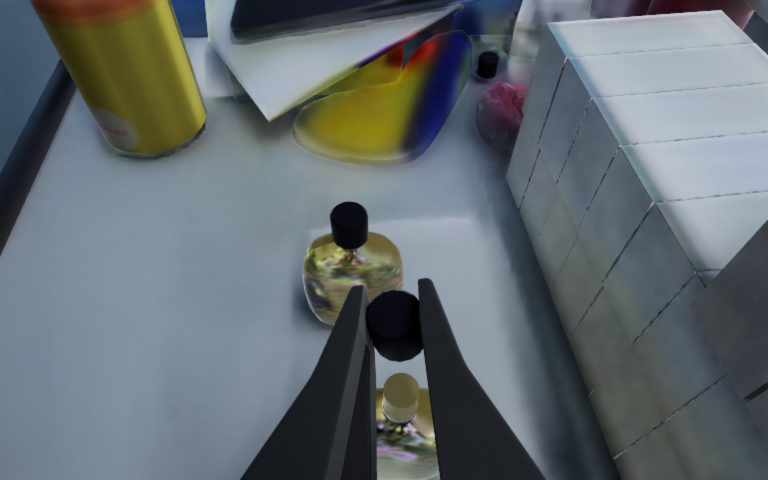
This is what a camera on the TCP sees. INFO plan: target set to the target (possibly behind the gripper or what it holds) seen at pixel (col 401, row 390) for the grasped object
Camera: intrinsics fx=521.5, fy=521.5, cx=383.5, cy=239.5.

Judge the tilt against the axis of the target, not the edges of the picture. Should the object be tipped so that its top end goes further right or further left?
right
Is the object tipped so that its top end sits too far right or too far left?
left
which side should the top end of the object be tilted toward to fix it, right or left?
right
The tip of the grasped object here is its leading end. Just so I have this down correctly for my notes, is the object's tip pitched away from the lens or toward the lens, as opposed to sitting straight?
Away
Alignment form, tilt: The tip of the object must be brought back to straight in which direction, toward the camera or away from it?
The tip must be brought back 3° toward the camera.
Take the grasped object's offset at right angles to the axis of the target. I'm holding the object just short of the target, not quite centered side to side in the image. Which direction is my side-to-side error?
Leftward.
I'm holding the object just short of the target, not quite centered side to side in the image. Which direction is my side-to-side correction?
Rightward.
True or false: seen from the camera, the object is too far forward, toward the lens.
False
